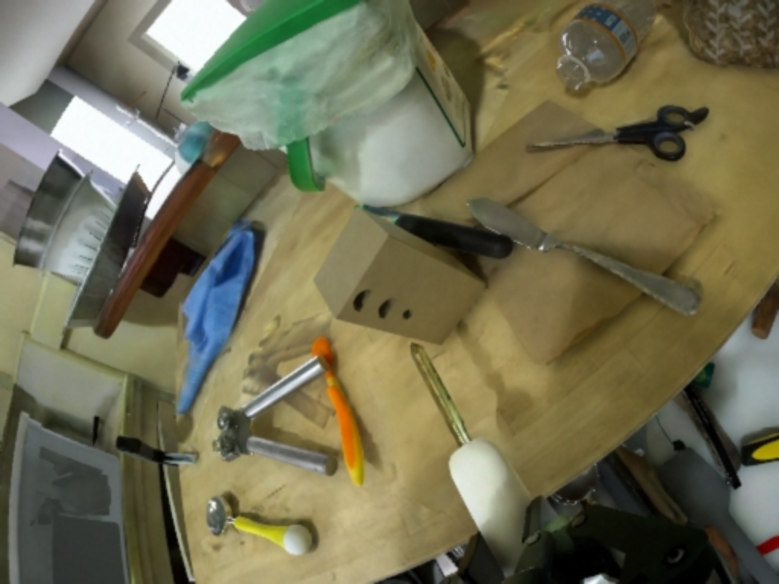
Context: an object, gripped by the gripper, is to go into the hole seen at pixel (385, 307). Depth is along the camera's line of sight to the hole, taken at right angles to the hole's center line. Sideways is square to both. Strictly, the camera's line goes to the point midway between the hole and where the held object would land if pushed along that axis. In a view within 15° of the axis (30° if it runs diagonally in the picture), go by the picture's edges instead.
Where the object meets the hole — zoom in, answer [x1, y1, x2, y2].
[320, 250, 480, 410]
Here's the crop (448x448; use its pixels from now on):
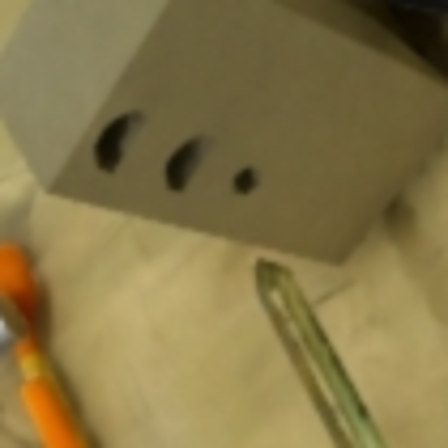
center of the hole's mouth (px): (185, 161)
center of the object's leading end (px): (256, 259)
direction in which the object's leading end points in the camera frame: [-0.38, -0.67, 0.63]
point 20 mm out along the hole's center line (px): (228, 216)
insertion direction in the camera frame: [-0.46, -0.54, 0.71]
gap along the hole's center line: 27.3 mm
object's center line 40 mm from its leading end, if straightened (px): (361, 391)
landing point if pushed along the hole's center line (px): (196, 183)
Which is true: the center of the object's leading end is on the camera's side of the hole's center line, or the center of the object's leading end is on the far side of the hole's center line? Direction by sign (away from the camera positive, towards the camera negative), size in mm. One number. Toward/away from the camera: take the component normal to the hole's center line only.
8.1
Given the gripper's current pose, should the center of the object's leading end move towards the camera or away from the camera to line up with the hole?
towards
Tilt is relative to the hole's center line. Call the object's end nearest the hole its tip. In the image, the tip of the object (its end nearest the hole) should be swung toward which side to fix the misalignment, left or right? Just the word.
left
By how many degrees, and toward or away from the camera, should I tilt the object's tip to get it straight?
5.4 degrees, away from the camera.
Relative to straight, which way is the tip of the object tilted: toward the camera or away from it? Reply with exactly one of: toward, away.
toward
